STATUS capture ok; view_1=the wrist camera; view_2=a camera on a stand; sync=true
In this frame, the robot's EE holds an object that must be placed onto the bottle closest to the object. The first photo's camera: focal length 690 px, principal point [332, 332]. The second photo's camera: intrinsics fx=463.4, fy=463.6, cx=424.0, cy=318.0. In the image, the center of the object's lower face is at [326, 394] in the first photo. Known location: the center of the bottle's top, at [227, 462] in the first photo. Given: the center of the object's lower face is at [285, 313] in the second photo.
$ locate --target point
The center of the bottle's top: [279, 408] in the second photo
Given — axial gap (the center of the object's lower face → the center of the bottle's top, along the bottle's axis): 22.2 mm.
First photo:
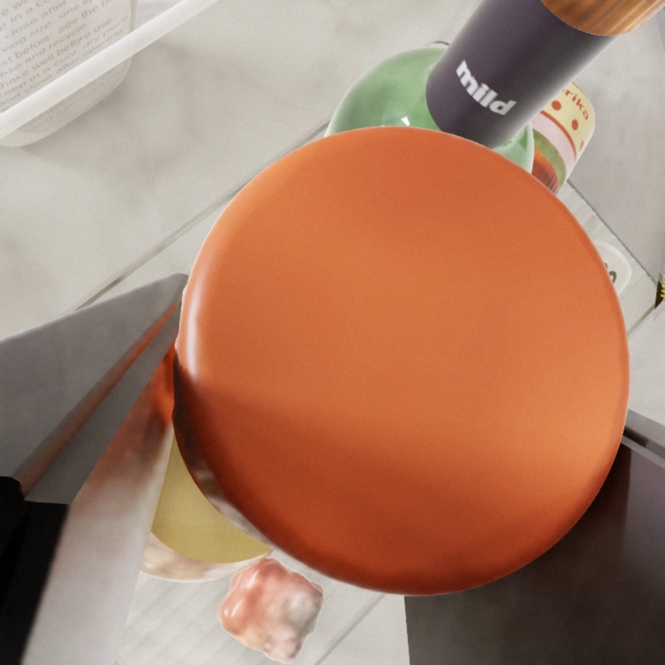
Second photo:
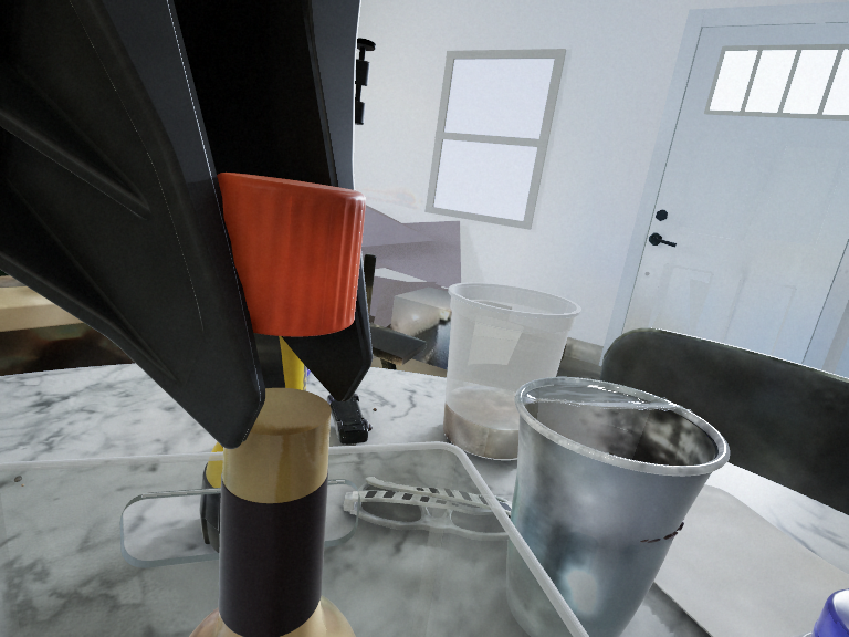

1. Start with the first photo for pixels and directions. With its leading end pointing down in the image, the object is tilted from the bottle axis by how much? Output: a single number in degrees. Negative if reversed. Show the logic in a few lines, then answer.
Leading end at [326, 394]
20 mm back along its center line: [415, 347]
If it were straight, that would be at [412, 357]
The difference has a component of 9.8 px up in the image
At about 19.74 px/mm, that's 9.8 / 19.74 = 0.5 mm
Its tail end leans asin(0.5 / 20) = 1° that way, so its leading end points down in the image
So: 1
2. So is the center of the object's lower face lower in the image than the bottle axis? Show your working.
Leading end at [326, 394], bottle at [227, 462]
Gap along the axis ≈ 22.2 mm
Pushed straight on, it lands at [283, 414]
Its miss has a component of 48.3 px up in the image
Scale that way ≈ 9.46 px/mm
Offset = 48.3 / 9.46 = 5.1 mm
So: No
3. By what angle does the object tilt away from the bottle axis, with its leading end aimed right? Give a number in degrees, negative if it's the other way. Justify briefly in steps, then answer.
Leading end at [326, 394]
20 mm back along its center line: [415, 347]
If it were straight, that would be at [412, 357]
The difference has a component of 4.1 px right
At about 18.98 px/mm, that's 4.1 / 18.98 = 0.2 mm
Its tail end leans asin(0.2 / 20) = 1° that way, so its leading end points left
So: -1
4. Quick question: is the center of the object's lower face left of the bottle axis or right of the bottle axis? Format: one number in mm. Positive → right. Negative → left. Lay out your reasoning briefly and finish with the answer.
Leading end at [326, 394], bottle at [227, 462]
Gap along the axis ≈ 22.2 mm
Pushed straight on, it lands at [283, 414]
Its miss has a component of 54.5 px right
Scale that way ≈ 9.35 px/mm
Offset = 54.5 / 9.35 = 5.8 mm
So: 5.8
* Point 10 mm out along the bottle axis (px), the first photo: [235, 461]
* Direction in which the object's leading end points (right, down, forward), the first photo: [-0.23, 0.20, 0.95]
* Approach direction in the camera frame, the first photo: [-0.22, 0.18, 0.96]
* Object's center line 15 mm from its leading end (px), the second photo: [291, 225]
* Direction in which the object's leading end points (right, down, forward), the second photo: [-0.15, 0.95, 0.28]
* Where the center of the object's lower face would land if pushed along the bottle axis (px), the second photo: [279, 428]
